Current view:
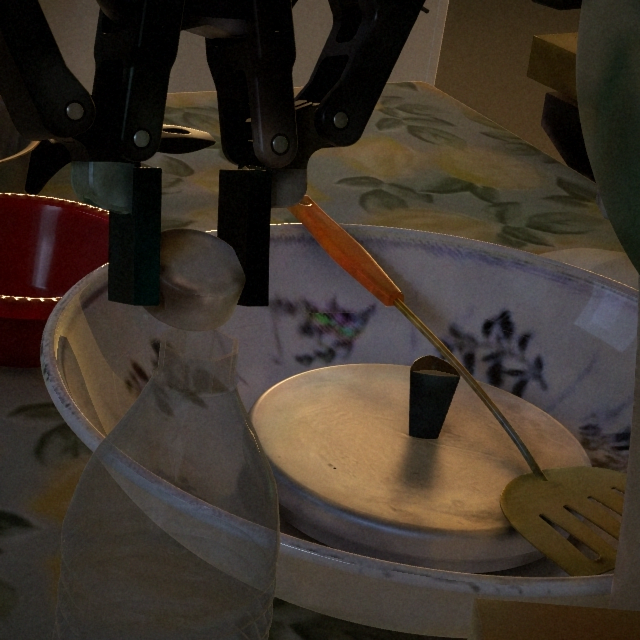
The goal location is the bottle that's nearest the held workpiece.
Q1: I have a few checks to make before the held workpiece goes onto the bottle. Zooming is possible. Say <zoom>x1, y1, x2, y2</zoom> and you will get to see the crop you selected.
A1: <zoom>60, 160, 280, 380</zoom>
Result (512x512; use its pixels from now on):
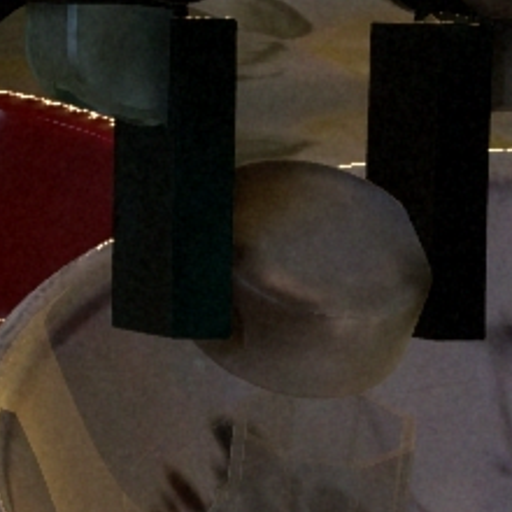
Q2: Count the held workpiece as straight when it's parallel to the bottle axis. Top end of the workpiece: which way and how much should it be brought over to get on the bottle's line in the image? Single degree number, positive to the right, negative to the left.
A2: -10°
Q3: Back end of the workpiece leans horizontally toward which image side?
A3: Right
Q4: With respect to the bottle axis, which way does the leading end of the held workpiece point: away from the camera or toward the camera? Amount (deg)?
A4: Away, 16°
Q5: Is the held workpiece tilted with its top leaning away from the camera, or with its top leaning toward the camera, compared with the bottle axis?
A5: Toward
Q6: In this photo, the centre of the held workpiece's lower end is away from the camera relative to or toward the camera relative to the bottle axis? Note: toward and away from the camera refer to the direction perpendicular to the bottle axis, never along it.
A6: Toward
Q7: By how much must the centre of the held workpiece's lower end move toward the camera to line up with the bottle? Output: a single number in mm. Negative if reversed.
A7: -2.1
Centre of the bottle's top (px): [324, 424]
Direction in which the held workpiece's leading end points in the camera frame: [-0.30, 0.72, 0.63]
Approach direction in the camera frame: [-0.13, 0.90, 0.41]
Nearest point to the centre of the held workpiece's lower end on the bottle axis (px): [337, 319]
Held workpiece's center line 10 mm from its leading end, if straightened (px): [296, 243]
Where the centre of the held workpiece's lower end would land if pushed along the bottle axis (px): [275, 426]
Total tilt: 19°
